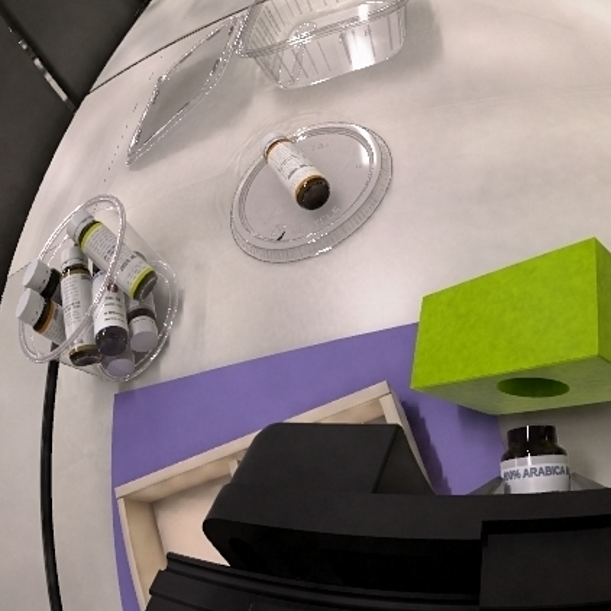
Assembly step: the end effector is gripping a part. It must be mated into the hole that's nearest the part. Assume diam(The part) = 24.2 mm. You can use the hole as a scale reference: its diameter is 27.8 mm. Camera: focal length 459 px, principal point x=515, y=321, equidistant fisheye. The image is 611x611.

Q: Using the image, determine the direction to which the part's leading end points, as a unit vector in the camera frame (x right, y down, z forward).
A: [-0.08, -0.90, 0.42]
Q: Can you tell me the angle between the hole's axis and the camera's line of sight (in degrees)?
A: 75
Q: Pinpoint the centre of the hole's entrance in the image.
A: x=532, y=388
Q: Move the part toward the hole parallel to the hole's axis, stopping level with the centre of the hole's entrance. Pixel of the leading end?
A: x=533, y=386
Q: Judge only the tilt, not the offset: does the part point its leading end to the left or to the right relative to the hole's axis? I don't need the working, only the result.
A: left
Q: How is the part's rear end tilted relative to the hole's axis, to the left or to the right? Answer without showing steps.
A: right
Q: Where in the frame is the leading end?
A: x=531, y=431
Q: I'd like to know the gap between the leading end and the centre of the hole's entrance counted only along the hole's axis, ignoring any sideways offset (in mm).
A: 16.6
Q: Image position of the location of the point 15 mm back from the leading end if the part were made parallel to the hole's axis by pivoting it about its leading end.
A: x=529, y=472
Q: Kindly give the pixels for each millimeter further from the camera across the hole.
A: 0.7
